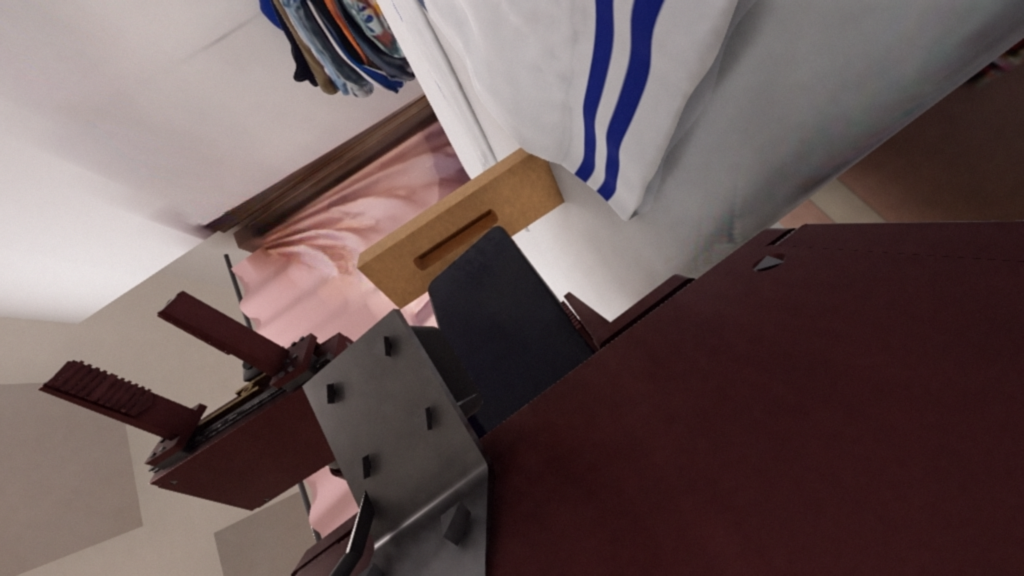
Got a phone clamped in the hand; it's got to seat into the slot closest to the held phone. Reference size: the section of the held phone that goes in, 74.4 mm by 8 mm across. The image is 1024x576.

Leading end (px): (463, 256)
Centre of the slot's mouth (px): (456, 240)
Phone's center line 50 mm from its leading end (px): (483, 298)
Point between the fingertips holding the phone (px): (514, 361)
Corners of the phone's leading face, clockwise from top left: (428, 282), (494, 224), (499, 230), (434, 286)
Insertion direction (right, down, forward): [-0.31, -0.50, 0.81]
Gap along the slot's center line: 33 mm
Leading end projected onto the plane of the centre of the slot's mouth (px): (456, 240)
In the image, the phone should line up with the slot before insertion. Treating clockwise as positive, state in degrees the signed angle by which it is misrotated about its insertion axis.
-10°
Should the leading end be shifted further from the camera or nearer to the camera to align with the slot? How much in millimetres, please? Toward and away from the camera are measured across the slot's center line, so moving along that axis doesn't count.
0 mm
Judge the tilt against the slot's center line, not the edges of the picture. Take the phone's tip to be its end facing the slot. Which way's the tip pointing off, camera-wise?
Toward the camera.
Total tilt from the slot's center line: 9°
